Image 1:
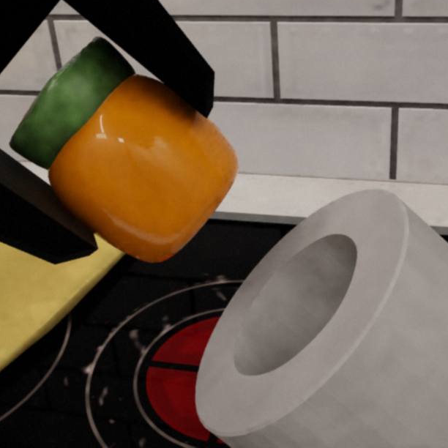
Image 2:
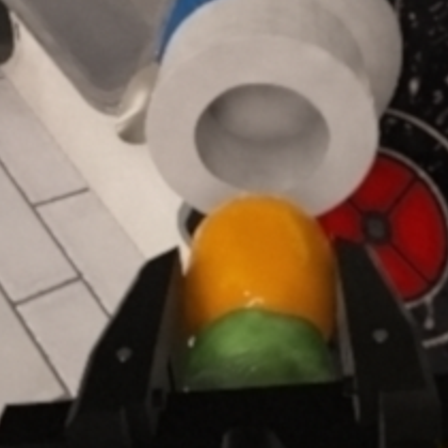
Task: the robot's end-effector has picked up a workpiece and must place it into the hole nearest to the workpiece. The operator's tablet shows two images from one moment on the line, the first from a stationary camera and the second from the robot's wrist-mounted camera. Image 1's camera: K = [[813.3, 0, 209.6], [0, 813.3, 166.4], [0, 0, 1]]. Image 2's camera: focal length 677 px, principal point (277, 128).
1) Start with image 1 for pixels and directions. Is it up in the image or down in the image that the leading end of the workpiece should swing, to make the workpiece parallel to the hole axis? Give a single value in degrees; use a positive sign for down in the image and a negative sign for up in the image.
-1

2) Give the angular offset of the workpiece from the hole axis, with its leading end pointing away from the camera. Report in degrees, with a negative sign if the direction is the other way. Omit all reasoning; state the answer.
-8

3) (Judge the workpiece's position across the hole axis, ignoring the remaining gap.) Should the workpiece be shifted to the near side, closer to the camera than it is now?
Yes

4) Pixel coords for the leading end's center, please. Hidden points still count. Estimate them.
(201, 217)

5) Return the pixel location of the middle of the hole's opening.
(292, 302)

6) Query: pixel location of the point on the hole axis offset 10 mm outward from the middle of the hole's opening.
(262, 277)

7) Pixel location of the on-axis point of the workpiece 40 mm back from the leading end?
(72, 106)

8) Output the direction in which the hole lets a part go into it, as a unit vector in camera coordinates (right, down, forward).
[0.74, 0.63, 0.24]

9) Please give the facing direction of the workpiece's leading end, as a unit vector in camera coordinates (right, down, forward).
[0.75, 0.65, 0.10]

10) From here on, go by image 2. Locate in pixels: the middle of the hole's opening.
(261, 140)

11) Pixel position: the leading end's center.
(261, 228)

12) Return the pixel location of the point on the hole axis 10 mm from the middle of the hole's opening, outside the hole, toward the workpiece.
(261, 160)

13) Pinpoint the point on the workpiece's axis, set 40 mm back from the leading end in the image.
(260, 363)

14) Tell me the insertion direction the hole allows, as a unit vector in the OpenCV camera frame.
[0.00, -0.56, 0.83]

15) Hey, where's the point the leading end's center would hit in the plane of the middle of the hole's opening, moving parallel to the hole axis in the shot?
(263, 167)

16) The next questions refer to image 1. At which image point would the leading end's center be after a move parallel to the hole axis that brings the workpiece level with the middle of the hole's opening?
(284, 286)
